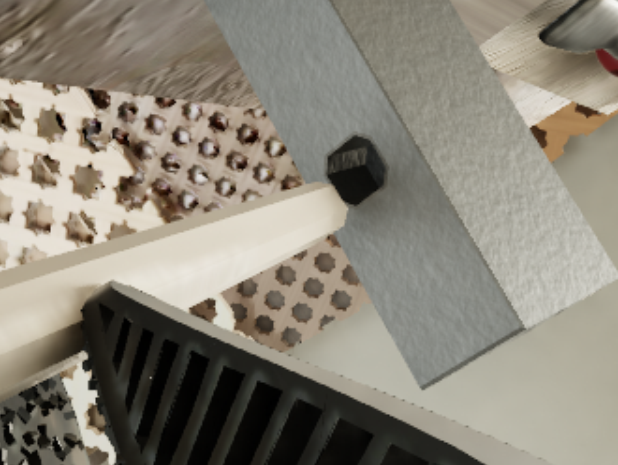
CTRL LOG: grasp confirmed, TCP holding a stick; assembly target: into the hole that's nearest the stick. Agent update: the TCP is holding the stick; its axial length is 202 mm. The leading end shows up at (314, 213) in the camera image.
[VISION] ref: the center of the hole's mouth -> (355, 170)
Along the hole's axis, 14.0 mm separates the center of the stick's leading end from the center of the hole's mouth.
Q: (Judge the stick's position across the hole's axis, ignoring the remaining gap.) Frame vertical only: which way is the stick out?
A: Toward the bottom
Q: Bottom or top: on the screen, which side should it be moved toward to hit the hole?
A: top
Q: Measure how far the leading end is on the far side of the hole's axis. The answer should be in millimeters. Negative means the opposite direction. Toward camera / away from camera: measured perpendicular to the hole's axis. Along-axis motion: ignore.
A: -0.3
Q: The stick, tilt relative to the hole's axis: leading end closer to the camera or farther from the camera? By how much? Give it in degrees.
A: farther, 26°
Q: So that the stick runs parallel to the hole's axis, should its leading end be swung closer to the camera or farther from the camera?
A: closer
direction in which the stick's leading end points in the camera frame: [0.21, 0.01, 0.98]
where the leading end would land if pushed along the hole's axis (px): (364, 198)
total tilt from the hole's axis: 26°
